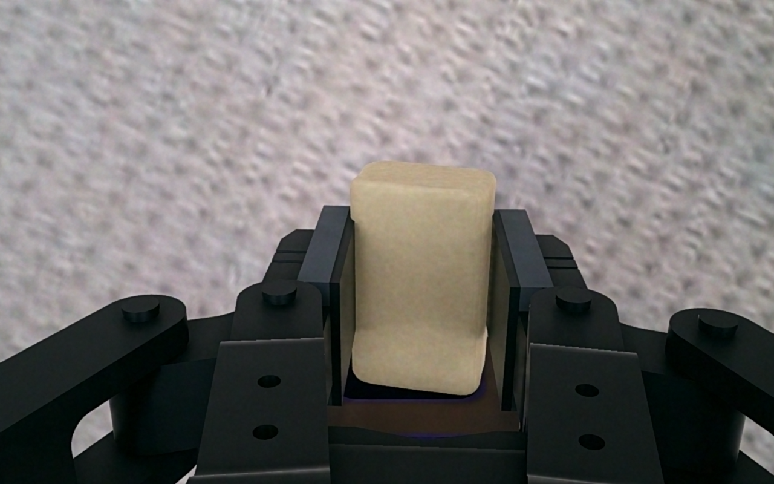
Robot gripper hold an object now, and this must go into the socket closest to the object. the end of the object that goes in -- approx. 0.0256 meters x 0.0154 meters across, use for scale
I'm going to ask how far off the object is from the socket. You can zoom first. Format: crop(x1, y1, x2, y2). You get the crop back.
crop(270, 74, 680, 484)
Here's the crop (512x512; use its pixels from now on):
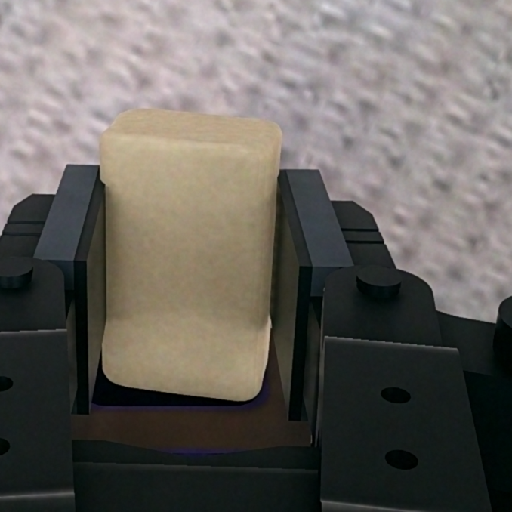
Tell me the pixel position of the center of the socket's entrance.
(170, 375)
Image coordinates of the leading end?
(185, 371)
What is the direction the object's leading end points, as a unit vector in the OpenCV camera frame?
[-0.01, 0.92, 0.40]
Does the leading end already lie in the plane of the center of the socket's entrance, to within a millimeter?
Yes
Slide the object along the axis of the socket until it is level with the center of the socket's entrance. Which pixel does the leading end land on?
(185, 376)
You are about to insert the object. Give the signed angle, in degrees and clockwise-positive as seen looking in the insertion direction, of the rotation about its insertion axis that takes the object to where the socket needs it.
-12°
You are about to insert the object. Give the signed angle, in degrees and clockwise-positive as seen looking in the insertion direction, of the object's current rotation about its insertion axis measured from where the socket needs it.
+12°
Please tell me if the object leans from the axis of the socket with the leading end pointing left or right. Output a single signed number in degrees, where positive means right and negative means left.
-1
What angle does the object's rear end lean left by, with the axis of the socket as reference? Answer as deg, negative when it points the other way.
-1
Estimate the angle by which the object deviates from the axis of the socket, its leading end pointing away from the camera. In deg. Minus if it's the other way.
1
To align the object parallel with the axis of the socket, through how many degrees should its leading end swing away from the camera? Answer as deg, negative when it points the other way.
-1
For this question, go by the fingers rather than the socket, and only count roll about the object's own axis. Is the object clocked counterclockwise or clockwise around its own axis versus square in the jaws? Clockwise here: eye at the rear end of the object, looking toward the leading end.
Clockwise
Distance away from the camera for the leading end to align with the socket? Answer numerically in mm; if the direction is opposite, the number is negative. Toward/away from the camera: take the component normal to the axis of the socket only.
0.3
